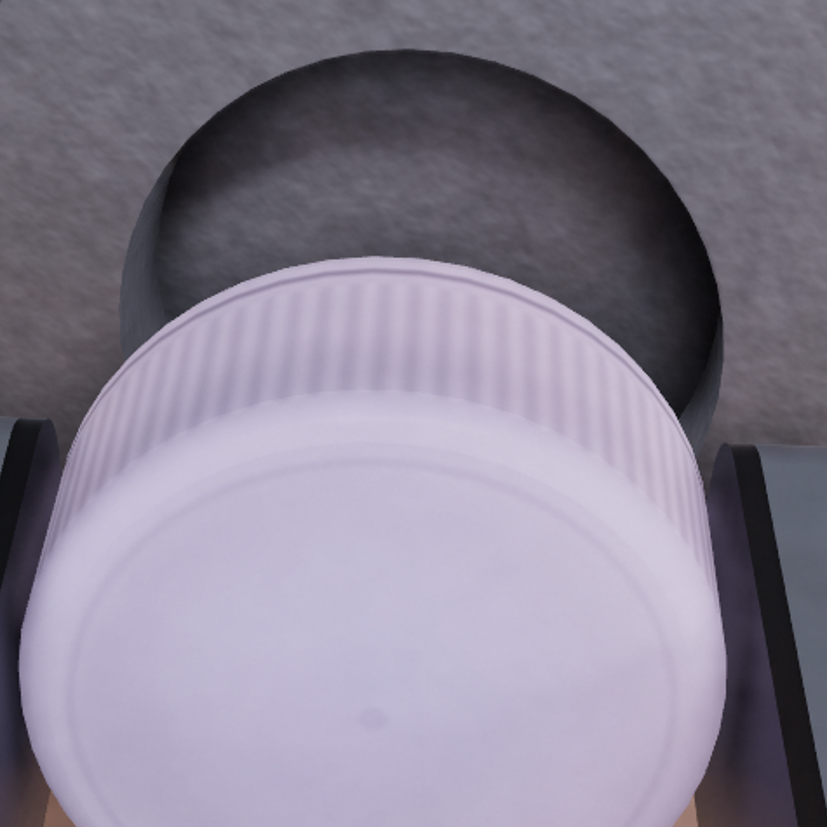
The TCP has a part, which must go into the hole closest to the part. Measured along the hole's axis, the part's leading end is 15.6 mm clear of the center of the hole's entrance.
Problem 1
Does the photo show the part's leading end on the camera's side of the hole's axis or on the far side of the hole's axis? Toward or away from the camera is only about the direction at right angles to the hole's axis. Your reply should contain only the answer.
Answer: Far side
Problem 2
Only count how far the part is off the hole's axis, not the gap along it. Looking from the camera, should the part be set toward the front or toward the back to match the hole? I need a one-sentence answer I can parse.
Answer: It should be set toward the front.
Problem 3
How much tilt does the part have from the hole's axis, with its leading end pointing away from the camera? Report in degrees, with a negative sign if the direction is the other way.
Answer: -1
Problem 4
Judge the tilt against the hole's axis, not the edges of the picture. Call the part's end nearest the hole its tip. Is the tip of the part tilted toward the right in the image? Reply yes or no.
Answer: no
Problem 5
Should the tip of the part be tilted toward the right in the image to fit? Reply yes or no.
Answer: yes
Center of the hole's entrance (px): (417, 351)
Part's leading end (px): (383, 540)
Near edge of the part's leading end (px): (465, 256)
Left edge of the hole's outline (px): (122, 267)
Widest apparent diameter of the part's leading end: 639 px
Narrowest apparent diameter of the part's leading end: 531 px
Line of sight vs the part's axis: 34 degrees
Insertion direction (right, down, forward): [0.11, -0.51, 0.85]
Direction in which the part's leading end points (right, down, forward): [-0.01, -0.56, 0.83]
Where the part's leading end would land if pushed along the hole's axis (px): (413, 431)
